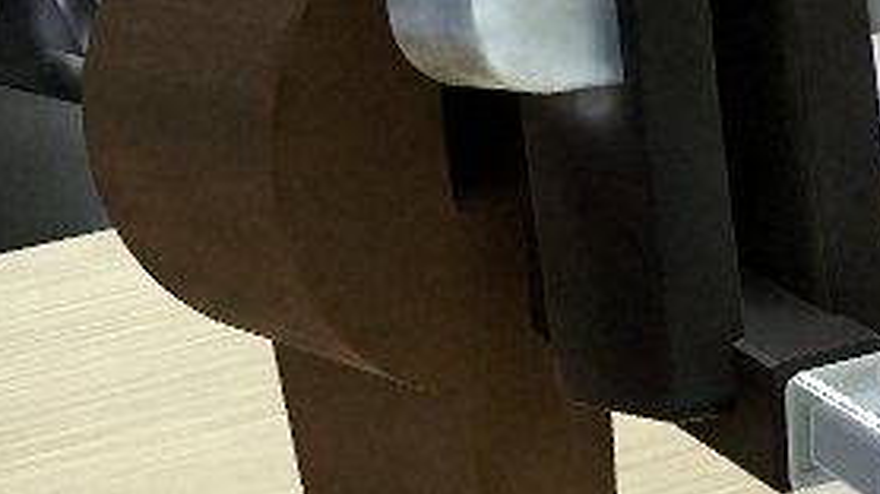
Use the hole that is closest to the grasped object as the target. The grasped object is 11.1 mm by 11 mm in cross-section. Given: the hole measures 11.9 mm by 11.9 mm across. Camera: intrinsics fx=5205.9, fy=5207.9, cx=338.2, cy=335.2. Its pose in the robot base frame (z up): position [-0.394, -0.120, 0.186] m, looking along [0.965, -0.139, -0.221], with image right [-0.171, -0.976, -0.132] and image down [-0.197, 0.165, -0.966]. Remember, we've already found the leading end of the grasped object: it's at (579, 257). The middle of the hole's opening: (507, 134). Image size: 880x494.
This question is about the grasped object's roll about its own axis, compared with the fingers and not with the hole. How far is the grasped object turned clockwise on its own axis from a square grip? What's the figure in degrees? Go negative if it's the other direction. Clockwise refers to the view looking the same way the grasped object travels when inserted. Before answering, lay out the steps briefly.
Across its leading end, its midline runs from (575, 196) to (583, 317)
Square in the fingers, that would run from (577, 196) to (581, 318)
So it's rolled about 2° counterclockwise
=> -2
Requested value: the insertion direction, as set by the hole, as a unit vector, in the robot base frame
[0.96, 0.29, 0.00]
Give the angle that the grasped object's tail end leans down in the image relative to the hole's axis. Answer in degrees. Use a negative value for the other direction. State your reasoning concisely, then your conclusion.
Leading end at (579, 257)
30 mm back along its center line: (750, 363)
If it were straight, that would be at (761, 305)
The difference has a component of 59.7 px down in the image
At about 12.44 px/mm, that's 59.7 / 12.44 = 4.8 mm
Its tail end leans asin(4.8 / 30) = 9° that way, so its leading end points up in the image
=> 9
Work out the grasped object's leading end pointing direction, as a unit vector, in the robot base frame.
[0.96, 0.24, 0.15]
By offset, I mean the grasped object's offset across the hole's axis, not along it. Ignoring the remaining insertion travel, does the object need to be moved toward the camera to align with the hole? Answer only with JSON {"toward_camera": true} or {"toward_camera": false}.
{"toward_camera": true}
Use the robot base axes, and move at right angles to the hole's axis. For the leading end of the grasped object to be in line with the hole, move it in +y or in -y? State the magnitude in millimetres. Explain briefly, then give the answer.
Move down in the image ≈ -8.8 mm, along [-0.12, 0.39, -0.92]
Move away from the camera ≈ -6.8 mm, along [0.27, -0.88, -0.40]
y: -8.8 × 0.39 + -6.8 × -0.88 = 2.6 mm
=> +y, 2.6 mm
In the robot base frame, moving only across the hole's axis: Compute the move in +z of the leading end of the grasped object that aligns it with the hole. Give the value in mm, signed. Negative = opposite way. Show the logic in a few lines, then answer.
Move down in the image ≈ -8.8 mm, along [-0.12, 0.39, -0.92]
Move away from the camera ≈ -6.8 mm, along [0.27, -0.88, -0.40]
z: -8.8 × -0.92 + -6.8 × -0.4 = 10.8 mm
=> 10.8
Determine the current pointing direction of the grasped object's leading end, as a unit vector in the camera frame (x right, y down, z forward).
[-0.42, -0.30, 0.86]
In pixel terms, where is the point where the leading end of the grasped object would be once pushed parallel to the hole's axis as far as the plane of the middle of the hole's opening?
(550, 250)
